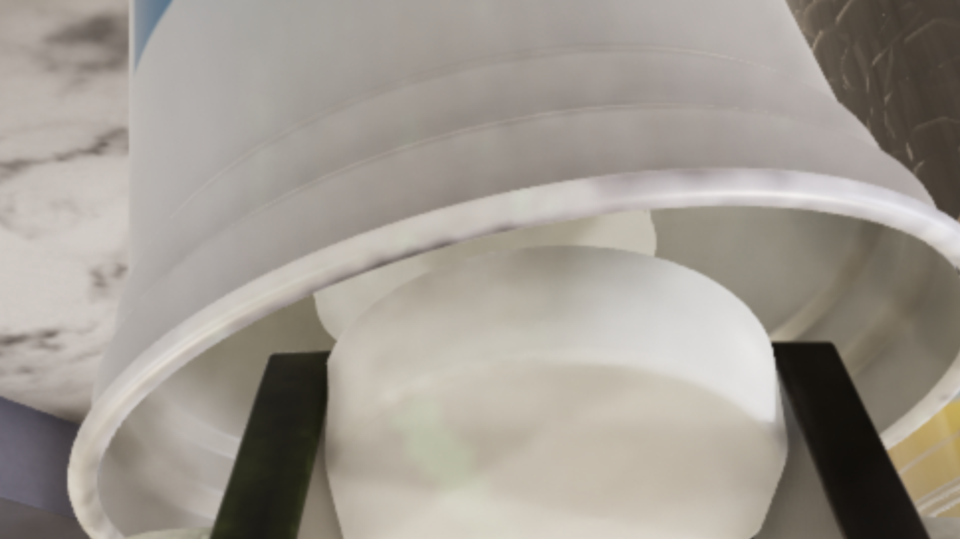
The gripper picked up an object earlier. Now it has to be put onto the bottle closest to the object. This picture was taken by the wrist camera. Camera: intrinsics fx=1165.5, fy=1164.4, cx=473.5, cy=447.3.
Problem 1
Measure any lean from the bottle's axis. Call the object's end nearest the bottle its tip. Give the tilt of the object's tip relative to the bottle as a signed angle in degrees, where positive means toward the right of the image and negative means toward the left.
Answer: +8°

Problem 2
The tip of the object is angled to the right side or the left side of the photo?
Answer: It is angled to the right side.

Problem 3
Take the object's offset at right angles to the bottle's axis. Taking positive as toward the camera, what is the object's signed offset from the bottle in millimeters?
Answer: +8.1 mm

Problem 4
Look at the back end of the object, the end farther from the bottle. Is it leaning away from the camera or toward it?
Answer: Toward it

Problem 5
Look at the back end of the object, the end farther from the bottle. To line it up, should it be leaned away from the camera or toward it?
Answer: Away

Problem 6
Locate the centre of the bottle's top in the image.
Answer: (487, 284)

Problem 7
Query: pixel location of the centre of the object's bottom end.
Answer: (546, 398)

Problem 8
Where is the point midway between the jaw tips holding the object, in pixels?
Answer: (545, 414)

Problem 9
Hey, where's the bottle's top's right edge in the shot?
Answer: (658, 244)

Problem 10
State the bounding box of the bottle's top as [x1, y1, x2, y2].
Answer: [317, 179, 657, 366]

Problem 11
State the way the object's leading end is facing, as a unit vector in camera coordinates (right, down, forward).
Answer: [-0.02, -0.83, 0.56]

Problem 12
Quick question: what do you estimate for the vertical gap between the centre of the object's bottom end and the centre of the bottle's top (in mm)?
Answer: 19.6 mm

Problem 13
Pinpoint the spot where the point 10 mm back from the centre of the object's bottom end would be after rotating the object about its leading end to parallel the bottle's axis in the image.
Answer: (567, 486)

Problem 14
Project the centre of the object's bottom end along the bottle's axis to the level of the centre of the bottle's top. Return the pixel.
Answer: (510, 241)
